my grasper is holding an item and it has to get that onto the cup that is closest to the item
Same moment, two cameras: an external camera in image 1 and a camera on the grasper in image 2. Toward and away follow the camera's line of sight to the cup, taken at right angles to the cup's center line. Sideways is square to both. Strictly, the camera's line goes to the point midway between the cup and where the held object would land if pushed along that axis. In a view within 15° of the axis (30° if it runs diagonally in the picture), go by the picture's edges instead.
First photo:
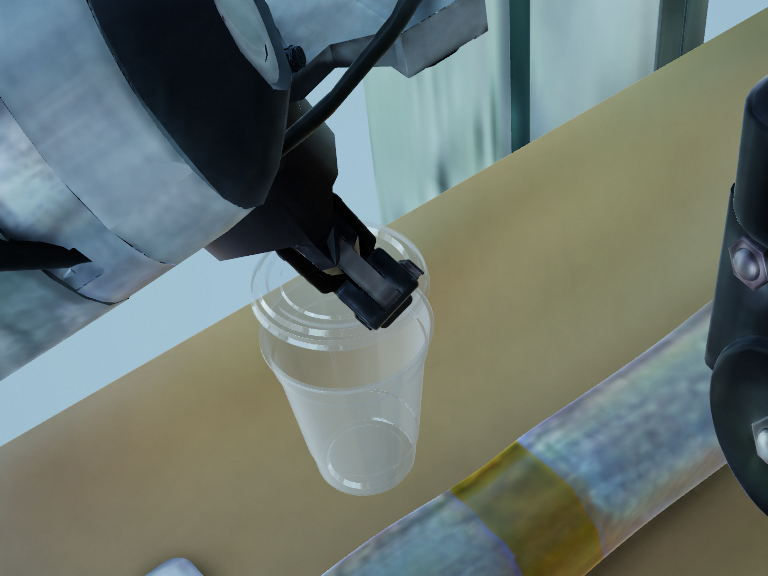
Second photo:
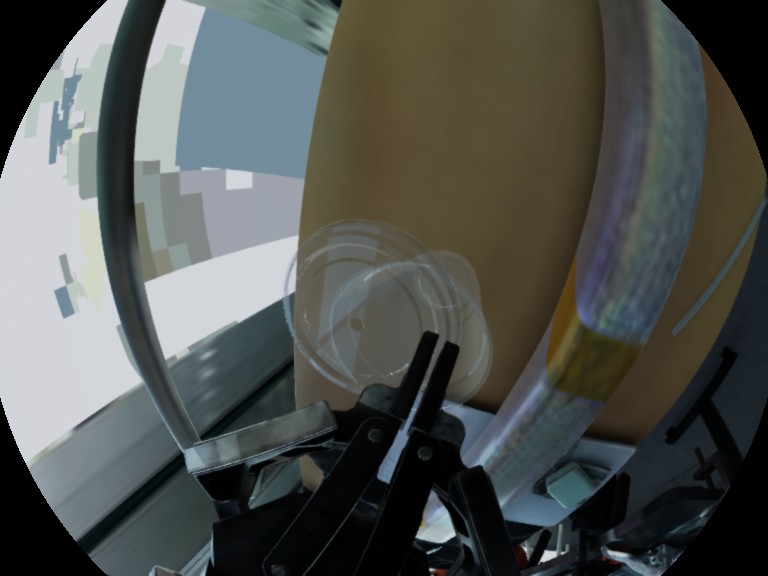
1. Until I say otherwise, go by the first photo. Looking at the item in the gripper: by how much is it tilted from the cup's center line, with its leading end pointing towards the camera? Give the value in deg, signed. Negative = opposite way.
-1
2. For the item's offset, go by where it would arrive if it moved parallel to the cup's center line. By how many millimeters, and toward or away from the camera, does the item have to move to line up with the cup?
25.6 mm toward the camera.
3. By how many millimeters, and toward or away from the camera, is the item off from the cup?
25.6 mm away from the camera.
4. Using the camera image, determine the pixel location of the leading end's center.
[339, 285]
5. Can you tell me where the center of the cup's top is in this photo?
[346, 325]
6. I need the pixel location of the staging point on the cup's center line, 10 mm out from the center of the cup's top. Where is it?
[343, 312]
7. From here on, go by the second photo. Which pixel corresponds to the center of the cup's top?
[402, 349]
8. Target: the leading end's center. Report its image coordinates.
[363, 317]
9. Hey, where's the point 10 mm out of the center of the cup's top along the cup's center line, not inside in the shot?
[395, 359]
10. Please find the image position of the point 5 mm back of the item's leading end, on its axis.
[359, 321]
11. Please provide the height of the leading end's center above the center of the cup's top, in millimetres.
5.1 mm
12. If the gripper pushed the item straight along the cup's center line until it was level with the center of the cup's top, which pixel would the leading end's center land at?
[368, 313]
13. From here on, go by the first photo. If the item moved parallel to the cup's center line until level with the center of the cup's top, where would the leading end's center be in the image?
[340, 292]
